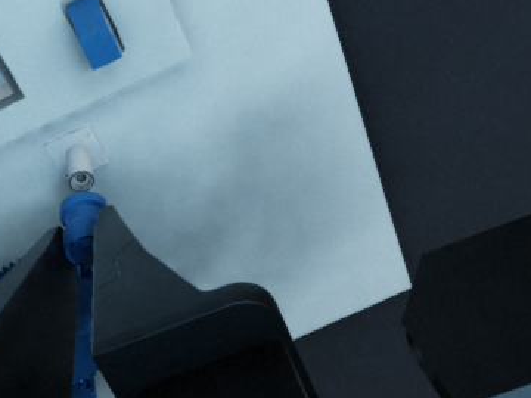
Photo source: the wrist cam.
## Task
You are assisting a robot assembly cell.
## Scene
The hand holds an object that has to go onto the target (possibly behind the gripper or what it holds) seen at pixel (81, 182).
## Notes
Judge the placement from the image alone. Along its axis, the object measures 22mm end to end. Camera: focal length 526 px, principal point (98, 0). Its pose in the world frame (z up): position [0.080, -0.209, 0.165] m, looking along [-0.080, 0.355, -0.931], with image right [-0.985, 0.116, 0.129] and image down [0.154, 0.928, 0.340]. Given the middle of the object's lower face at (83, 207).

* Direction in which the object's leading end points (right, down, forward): [-0.12, -0.46, 0.88]
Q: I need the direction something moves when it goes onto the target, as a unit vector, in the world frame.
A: [0.00, 0.00, -1.00]
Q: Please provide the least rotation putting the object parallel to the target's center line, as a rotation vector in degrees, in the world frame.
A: [8, -1, 0]
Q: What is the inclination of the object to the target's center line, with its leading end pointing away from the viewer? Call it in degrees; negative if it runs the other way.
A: -8
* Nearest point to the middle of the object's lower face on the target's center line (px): (85, 208)
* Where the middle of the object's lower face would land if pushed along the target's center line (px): (79, 181)
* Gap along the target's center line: 11.9 mm
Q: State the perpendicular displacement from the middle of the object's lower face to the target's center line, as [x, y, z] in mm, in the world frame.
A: [-0.6, 0.5, 0.0]
